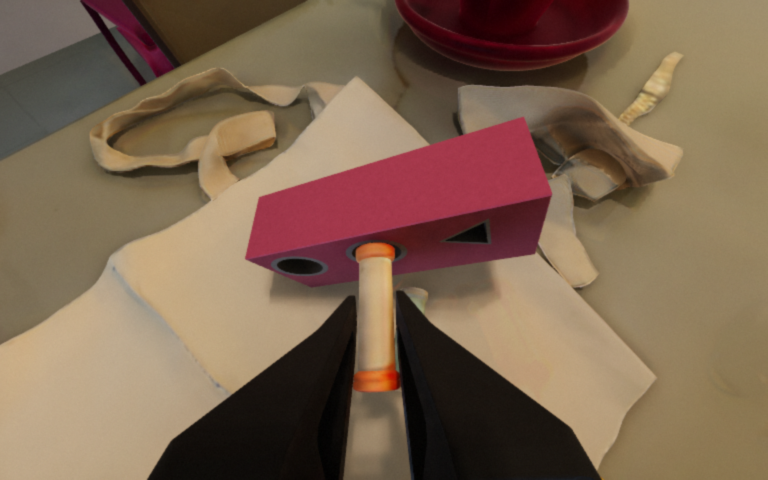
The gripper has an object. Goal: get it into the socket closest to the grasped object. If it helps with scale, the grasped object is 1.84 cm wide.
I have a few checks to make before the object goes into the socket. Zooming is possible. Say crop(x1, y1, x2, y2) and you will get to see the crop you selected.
crop(260, 190, 480, 410)
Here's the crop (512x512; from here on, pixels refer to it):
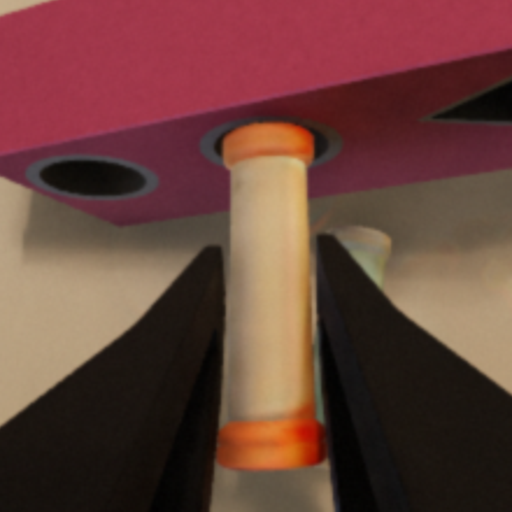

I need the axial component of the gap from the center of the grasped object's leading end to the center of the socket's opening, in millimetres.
0.3 mm

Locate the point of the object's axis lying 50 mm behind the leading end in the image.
(272, 410)

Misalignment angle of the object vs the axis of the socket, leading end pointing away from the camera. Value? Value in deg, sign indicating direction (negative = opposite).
-1.5

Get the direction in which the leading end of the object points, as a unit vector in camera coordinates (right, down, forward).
[-0.03, -0.91, 0.42]

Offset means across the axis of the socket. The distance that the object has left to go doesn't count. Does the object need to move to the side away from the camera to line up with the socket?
Yes

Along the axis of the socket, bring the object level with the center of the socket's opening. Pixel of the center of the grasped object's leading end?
(267, 135)

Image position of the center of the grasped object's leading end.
(267, 137)

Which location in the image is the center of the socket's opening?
(271, 147)

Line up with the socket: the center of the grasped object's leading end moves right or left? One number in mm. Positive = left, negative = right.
-0.7

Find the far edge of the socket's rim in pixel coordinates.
(271, 168)
